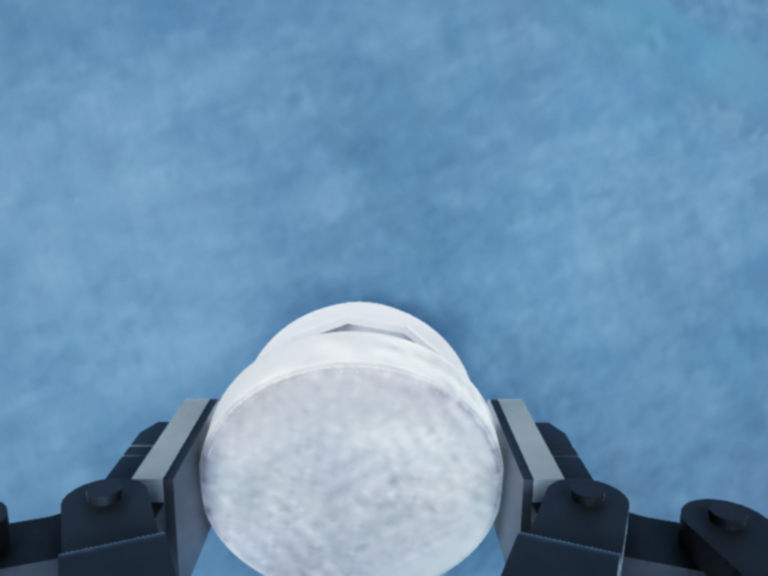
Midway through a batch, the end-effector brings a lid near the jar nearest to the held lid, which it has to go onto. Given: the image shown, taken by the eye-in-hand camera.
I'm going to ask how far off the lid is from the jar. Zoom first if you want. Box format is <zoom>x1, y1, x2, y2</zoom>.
<zoom>150, 116, 610, 576</zoom>
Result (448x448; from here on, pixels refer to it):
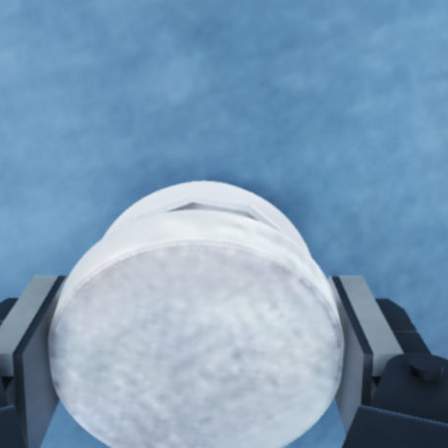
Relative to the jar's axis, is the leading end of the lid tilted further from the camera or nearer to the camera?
nearer
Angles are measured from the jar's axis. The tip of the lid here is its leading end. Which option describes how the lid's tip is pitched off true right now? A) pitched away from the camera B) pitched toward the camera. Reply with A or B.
B
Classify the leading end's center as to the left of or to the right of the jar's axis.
left
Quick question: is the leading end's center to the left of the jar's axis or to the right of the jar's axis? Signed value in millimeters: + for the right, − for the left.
-1
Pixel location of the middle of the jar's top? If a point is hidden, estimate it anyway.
[202, 307]
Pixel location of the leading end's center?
[198, 327]
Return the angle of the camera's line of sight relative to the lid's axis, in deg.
40°
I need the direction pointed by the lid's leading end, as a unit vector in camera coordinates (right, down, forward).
[-0.01, -0.45, 0.89]
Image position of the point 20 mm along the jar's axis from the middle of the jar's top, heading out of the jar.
[200, 336]
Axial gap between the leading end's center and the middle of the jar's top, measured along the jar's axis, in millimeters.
14 mm
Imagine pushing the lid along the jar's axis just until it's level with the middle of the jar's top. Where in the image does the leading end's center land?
[199, 306]
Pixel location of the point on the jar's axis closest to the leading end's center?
[201, 327]
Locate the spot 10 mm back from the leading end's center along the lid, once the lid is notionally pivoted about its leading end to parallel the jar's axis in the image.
[196, 343]
